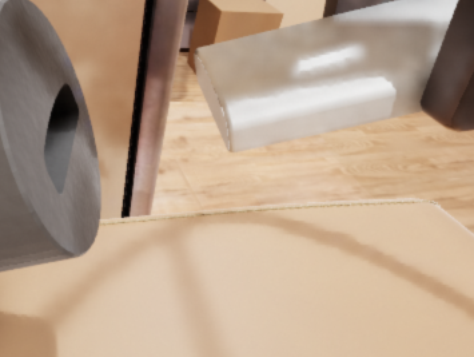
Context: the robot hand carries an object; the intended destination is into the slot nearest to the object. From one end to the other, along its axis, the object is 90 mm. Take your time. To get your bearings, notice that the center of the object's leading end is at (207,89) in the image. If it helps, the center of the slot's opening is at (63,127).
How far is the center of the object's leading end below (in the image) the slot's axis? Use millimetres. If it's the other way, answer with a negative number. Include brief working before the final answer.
Leading end at (207,89), slot at (63,127)
Gap along the axis ≈ 30.7 mm
Pushed straight in, it lands at (58,124)
Its miss has a component of 4.2 px toward the top of the picture
Scale that way ≈ 4.89 px/mm
Offset = 4.2 / 4.89 = 0.9 mm
So: -0.9

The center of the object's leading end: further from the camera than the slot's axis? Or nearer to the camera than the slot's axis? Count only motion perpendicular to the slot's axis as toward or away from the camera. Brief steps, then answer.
Leading end at (207,89), slot at (63,127)
Gap along the axis ≈ 30.7 mm
Pushed straight in, it lands at (58,124)
Its miss has a component of 3.8 px nearer to the camera
Scale that way ≈ 1.5 px/mm
Offset = 3.8 / 1.5 = 2.5 mm
So: nearer

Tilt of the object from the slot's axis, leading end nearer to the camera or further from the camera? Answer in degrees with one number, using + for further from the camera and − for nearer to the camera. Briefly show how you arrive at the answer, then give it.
If it were straight, the object would be seen about 95° from end-on
It's seen about 97° from end-on
Its tail end leans 97 - 95 = 2° further from the camera, so its leading end points nearer to the camera
So: -2
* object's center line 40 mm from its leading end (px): (416,41)
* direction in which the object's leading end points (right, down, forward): [-0.97, 0.22, 0.06]
